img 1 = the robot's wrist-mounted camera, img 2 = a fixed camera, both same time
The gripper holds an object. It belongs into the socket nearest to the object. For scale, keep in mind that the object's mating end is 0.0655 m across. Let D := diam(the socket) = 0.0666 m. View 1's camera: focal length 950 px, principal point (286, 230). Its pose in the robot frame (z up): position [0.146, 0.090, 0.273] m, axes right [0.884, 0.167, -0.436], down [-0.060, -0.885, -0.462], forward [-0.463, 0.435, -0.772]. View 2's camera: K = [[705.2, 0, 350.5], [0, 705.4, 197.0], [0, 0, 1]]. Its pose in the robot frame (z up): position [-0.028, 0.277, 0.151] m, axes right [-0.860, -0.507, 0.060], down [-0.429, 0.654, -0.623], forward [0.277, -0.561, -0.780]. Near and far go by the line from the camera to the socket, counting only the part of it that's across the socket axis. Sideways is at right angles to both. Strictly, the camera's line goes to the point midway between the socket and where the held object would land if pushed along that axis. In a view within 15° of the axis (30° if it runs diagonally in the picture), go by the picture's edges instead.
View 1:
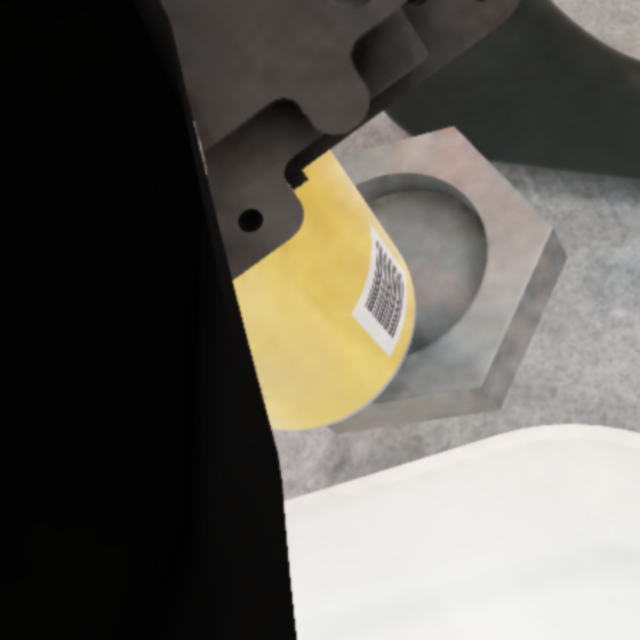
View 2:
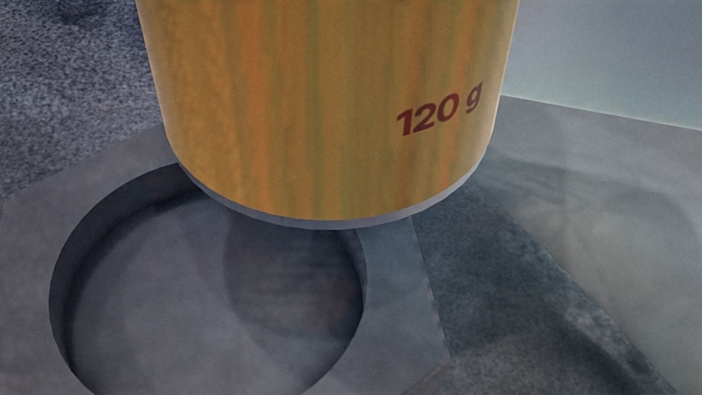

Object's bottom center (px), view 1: (305, 318)
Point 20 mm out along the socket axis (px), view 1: (360, 234)
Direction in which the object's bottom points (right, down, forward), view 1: [0.37, 0.42, 0.83]

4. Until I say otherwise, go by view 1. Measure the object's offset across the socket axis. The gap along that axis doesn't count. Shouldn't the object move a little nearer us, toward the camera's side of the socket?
No

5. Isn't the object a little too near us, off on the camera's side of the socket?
Yes
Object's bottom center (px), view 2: (330, 109)
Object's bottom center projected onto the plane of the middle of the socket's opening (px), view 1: (344, 354)
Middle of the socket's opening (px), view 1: (384, 262)

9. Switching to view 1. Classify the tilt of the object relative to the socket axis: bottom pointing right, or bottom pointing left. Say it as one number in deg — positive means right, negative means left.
-1

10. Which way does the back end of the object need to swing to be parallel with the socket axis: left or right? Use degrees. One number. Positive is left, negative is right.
+1
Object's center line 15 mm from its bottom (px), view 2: (329, 47)

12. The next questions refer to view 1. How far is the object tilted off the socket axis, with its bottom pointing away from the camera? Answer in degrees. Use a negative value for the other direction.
+6
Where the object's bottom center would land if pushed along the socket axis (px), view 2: (325, 197)
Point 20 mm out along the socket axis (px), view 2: (202, 217)
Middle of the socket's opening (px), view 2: (212, 273)
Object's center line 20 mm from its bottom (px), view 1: (278, 293)

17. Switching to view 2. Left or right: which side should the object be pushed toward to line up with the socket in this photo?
left

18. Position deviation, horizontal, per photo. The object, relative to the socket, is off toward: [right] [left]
Right
